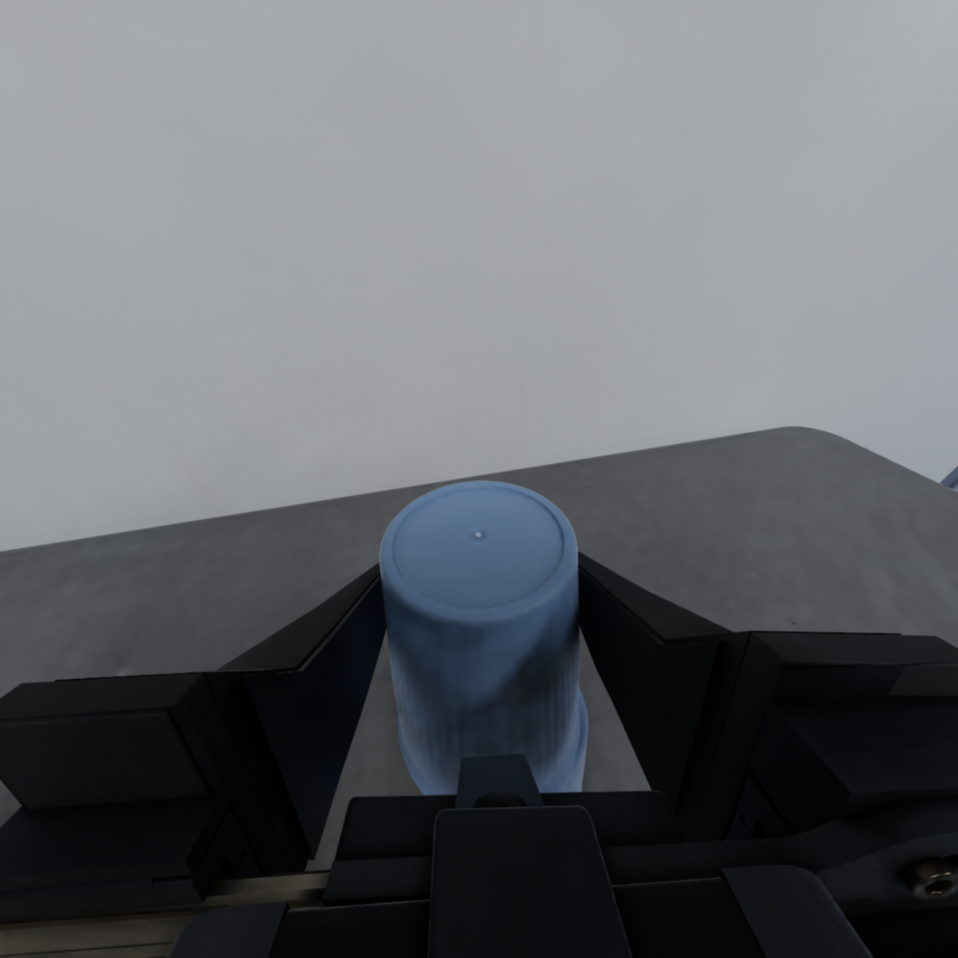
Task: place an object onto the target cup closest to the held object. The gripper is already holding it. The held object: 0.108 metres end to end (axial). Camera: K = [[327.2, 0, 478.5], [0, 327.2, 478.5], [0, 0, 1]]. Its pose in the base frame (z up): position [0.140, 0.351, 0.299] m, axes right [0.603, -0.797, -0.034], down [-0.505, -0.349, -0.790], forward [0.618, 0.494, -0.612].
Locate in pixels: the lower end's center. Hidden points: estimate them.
(488, 700)

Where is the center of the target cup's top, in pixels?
(529, 707)

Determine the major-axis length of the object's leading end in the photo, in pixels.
208

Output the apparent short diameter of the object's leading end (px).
181

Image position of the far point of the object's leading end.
(496, 619)

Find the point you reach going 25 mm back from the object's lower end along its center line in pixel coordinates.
(486, 673)

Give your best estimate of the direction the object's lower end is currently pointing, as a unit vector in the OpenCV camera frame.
[0.04, 0.83, 0.56]

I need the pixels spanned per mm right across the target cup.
2.0

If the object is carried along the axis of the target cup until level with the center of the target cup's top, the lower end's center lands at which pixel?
(488, 709)

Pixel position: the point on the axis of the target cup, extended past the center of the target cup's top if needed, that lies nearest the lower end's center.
(530, 697)

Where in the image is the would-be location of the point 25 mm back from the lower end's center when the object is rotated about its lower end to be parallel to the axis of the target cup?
(487, 678)

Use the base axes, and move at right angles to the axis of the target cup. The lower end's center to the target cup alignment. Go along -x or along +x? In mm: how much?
12.9 mm +x

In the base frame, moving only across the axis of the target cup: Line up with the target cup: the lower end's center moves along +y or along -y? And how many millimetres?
15.8 mm -y

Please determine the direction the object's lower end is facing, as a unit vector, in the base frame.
[-0.05, -0.05, -1.00]

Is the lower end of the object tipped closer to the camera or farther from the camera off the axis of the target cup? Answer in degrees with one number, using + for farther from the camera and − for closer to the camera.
-3.9

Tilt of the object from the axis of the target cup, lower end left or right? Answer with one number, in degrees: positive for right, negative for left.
1.1

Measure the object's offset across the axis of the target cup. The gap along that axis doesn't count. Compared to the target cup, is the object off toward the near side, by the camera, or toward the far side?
Toward the near side, 3.6 mm.

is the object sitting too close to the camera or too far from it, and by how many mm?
too close to the camera, 3.6 mm

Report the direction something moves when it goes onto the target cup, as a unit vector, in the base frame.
[0.00, 0.00, -1.00]
